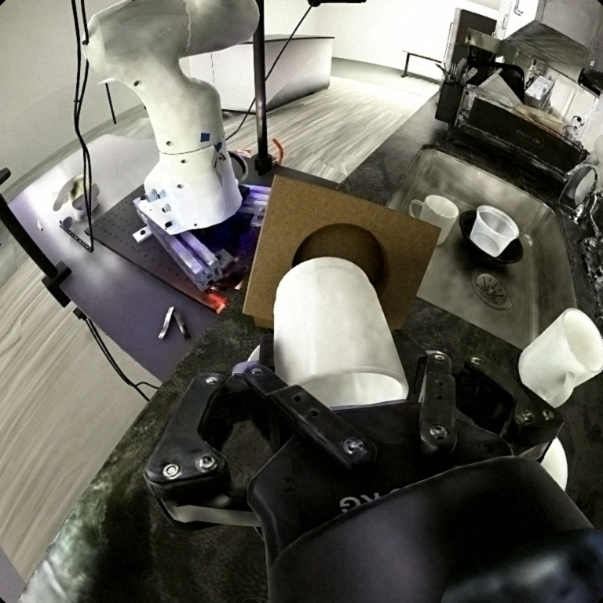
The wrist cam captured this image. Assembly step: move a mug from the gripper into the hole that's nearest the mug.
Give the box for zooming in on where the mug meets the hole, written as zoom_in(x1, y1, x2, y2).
zoom_in(140, 90, 480, 430)
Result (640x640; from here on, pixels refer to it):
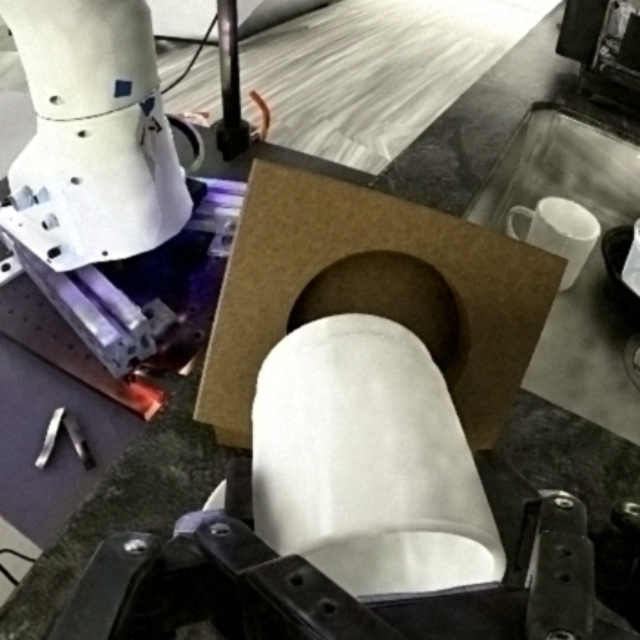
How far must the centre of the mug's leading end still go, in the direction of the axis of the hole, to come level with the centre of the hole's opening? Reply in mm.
17.2 mm
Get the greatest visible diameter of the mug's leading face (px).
177 px
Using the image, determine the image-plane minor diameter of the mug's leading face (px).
132 px
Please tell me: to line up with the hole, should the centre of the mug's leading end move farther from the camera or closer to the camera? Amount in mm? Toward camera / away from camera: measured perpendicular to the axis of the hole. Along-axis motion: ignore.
closer, 6.1 mm
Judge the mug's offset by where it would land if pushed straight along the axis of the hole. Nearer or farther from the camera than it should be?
farther
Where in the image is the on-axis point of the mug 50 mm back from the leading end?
(365, 492)
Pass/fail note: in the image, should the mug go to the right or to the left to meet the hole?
To the right
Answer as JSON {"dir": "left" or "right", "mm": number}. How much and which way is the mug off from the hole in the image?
{"dir": "left", "mm": 17.0}
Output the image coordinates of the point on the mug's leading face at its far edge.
(366, 442)
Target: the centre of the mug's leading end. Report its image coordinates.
(346, 386)
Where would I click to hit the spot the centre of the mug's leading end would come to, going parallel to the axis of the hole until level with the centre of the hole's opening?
(343, 370)
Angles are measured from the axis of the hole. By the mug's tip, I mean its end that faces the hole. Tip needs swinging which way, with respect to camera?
Away from the camera.
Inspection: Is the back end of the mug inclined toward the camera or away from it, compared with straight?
The back end is inclined 19° away from the camera.
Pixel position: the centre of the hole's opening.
(379, 343)
